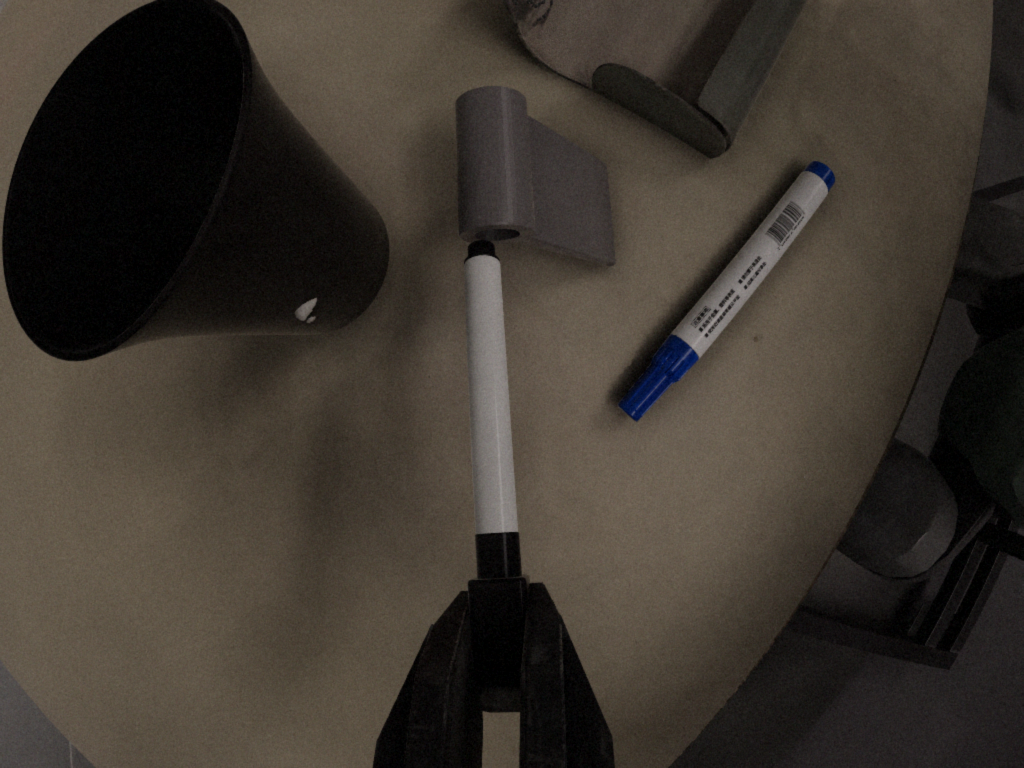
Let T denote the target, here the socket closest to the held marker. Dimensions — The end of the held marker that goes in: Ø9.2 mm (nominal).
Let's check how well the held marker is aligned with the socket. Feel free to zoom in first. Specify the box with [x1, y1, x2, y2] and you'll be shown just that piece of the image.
[410, 190, 590, 370]
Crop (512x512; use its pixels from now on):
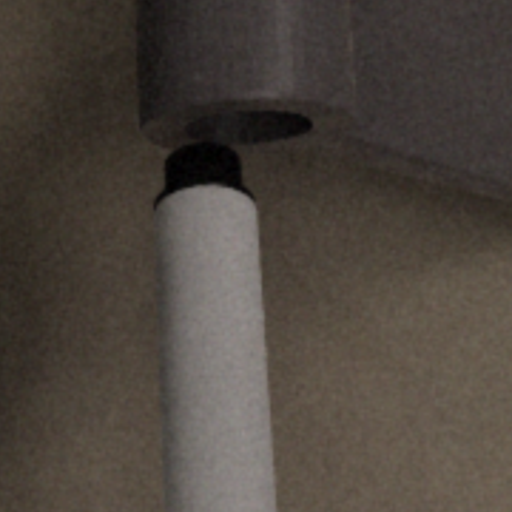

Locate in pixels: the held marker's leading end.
[202, 162]

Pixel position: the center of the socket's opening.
[248, 127]

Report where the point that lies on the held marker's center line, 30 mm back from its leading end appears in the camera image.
[217, 466]

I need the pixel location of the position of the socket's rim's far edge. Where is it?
[248, 143]

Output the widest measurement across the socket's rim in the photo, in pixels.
130 px

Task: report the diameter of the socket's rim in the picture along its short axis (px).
33 px

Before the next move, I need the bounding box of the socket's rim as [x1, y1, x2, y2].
[183, 110, 312, 144]

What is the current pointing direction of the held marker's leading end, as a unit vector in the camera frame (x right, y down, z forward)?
[-0.07, -0.95, 0.31]

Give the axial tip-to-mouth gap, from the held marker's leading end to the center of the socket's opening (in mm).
3.4 mm

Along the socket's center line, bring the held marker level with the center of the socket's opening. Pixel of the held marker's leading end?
[201, 127]

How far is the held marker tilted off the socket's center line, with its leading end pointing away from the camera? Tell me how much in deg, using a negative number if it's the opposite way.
20

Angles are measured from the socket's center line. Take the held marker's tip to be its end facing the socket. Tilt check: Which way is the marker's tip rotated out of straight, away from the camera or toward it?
The tip is rotated 20° away from the camera.

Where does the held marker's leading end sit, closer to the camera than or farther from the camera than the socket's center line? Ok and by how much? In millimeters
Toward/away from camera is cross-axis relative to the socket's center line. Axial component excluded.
Closer, 1.1 mm
